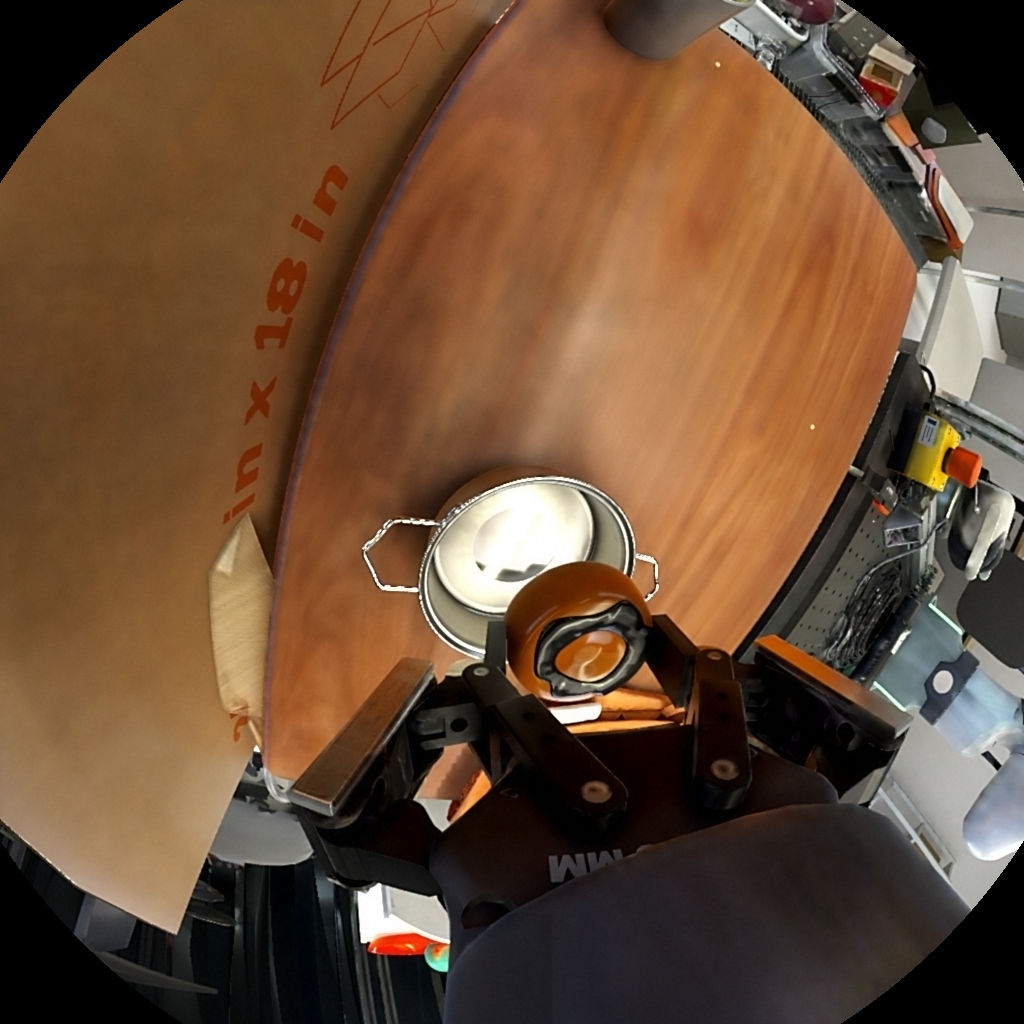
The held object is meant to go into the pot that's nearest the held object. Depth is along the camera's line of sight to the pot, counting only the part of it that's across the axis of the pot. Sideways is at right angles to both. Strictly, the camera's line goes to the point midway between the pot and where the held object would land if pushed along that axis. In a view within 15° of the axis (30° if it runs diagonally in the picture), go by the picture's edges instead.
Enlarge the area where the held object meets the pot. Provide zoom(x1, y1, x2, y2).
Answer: zoom(340, 370, 820, 850)
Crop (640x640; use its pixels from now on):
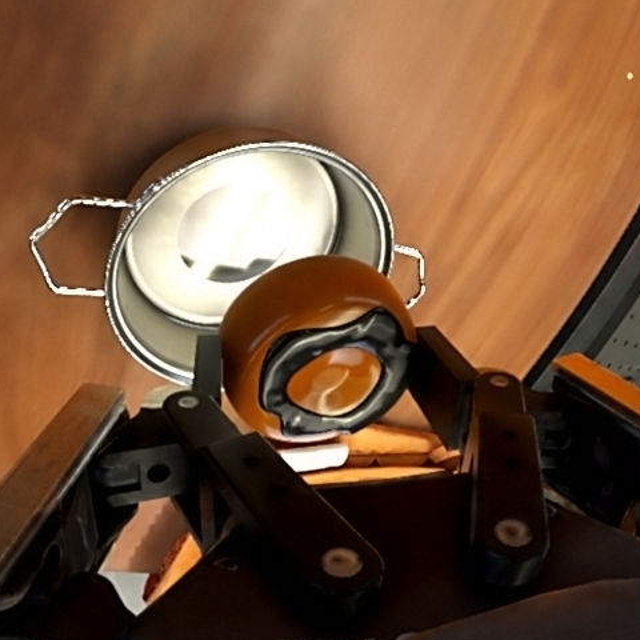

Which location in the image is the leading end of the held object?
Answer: (306, 329)

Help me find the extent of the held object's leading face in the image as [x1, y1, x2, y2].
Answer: [216, 252, 388, 394]

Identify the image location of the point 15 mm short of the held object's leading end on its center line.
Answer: (320, 360)

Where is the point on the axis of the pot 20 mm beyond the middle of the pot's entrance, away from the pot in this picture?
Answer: (275, 323)

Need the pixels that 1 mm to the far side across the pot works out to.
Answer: 2.4

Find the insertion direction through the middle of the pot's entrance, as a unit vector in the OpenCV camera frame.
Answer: [-0.22, -0.44, 0.87]

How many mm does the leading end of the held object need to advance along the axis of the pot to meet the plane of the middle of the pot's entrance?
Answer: 15.7 mm

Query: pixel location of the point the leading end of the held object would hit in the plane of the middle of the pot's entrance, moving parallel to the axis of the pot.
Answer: (291, 300)

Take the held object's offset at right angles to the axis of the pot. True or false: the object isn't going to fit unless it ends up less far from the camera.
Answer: True

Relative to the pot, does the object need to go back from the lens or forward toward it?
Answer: Forward toward the lens, 12.8 mm.

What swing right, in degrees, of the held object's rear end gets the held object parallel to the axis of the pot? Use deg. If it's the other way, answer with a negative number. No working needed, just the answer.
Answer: +1

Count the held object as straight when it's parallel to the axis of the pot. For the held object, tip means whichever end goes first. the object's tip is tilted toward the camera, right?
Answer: no

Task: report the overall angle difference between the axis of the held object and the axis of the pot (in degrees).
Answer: 3°
